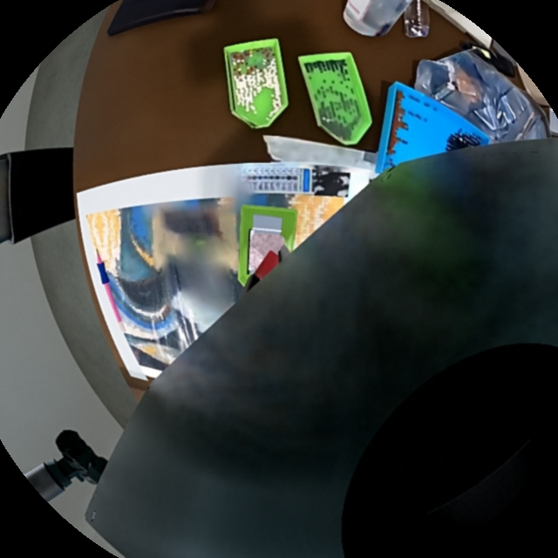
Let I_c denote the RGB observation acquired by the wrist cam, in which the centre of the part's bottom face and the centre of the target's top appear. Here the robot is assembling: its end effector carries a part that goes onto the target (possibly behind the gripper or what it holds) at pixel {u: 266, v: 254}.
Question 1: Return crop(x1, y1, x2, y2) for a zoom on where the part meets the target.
crop(210, 220, 310, 320)
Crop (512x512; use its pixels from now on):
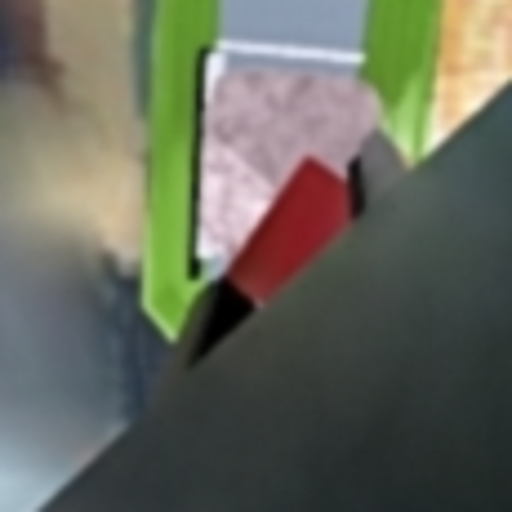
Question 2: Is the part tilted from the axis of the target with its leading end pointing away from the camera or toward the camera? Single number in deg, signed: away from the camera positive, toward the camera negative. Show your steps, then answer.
If it were straight, the part would be seen about 24° from end-on
It's seen about 18° from end-on
Its tail end leans 24 - 18 = 6° toward the camera, so its leading end points away from the camera
Answer: 6
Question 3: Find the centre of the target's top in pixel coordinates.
[286, 177]
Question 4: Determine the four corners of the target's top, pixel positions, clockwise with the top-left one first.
[212, 78], [377, 95], [358, 271], [202, 254]
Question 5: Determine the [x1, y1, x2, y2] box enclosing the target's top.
[202, 78, 377, 271]
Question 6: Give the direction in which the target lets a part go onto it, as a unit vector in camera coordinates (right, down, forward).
[0.05, -0.43, 0.90]
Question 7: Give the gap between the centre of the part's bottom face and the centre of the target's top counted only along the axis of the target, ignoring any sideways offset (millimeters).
33.9 mm
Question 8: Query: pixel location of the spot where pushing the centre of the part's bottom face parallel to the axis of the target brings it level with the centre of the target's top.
[343, 183]
